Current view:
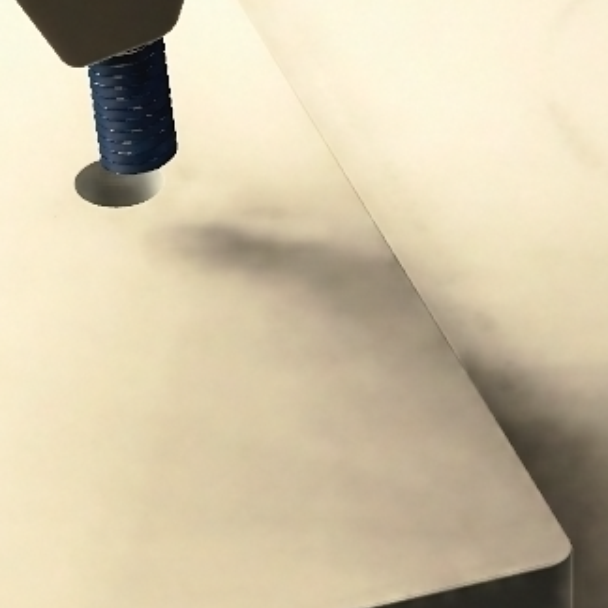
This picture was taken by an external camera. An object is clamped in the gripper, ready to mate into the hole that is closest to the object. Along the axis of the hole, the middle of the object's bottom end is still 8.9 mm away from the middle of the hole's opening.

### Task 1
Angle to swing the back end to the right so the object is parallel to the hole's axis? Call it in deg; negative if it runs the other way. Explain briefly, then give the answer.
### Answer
Leading end at [139, 154]
10 mm back along its center line: [127, 71]
If it were straight, that would be at [133, 72]
The difference has a component of 5.9 px to the left
At about 9.9 px/mm, that's 5.9 / 9.9 = 0.6 mm
Its back end leans asin(0.6 / 10) = 3° that way, so its leading end points to the right
Answer: 3

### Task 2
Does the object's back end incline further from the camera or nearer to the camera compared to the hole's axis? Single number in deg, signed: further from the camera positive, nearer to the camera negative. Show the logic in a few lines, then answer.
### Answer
If it were straight, the object would be seen about 56° from end-on
It's seen about 58° from end-on
Its back end leans 58 - 56 = 2° further from the camera, so its leading end points nearer to the camera
Answer: 2

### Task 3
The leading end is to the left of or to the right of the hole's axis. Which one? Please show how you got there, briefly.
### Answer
Leading end at [139, 154], hole at [119, 180]
Gap along the axis ≈ 8.9 mm
Pushed straight in, it lands at [143, 225]
Its miss has a component of 21.4 px to the right
Scale that way ≈ 9.63 px/mm
Offset = 21.4 / 9.63 = 2.2 mm
Answer: Right

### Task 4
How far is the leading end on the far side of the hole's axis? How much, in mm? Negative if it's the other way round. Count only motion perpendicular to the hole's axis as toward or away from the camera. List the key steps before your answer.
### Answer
Leading end at [139, 154], hole at [119, 180]
Gap along the axis ≈ 8.9 mm
Pushed straight in, it lands at [143, 225]
Its miss has a component of 45.9 px nearer to the camera
Scale that way ≈ 5.49 px/mm
Offset = 45.9 / 5.49 = 8.4 mm
Answer: -8.4
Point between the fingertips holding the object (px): [136, 2]
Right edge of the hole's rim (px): [163, 178]
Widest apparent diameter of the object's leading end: 79 px
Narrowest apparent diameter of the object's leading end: 42 px
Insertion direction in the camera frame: [0.07, 0.82, 0.57]
